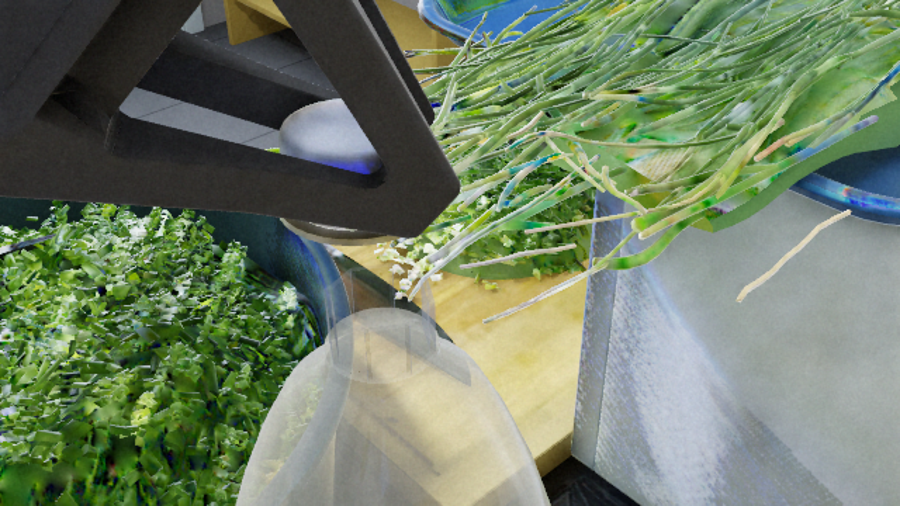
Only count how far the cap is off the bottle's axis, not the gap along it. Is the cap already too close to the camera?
Yes
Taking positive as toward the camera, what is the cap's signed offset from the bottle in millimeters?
+3 mm
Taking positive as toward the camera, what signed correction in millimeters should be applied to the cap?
-3 mm
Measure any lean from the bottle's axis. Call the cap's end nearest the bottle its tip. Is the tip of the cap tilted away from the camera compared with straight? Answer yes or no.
no
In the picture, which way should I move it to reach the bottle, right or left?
right
